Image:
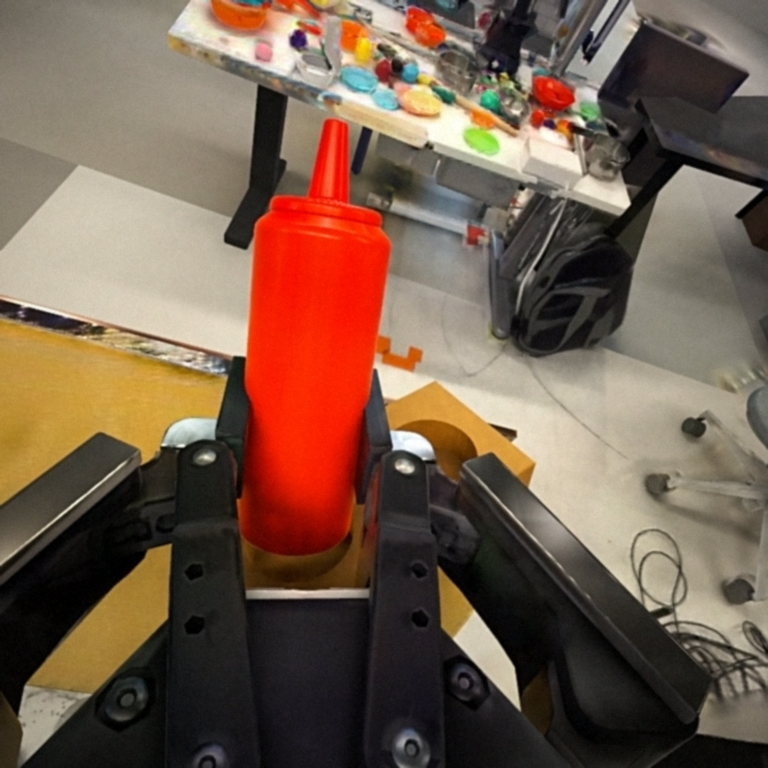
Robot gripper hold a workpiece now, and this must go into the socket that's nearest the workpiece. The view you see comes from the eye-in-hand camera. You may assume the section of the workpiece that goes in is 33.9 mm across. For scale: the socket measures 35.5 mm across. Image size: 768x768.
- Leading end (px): (293, 526)
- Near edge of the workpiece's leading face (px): (307, 559)
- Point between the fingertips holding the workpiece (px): (305, 381)
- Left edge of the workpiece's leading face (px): (236, 528)
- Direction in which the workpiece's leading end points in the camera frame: [-0.14, 0.96, 0.26]
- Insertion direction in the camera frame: [0.00, 0.75, 0.66]
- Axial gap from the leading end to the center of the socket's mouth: 11.2 mm
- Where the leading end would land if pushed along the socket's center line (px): (298, 545)

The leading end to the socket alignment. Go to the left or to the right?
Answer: Right

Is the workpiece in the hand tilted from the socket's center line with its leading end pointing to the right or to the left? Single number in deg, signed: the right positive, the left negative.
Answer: -16

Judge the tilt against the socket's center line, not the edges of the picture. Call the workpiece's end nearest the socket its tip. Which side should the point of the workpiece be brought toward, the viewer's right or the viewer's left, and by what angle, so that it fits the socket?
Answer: The viewer's right, 16°

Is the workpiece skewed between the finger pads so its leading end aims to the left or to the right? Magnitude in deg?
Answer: 0 deg

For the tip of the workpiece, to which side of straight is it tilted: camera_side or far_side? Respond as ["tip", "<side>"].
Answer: ["tip", "camera_side"]

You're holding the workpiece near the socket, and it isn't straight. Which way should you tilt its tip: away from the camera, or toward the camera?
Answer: away

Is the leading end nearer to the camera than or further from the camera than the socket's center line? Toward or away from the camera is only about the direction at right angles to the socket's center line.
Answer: Nearer
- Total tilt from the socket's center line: 28 deg
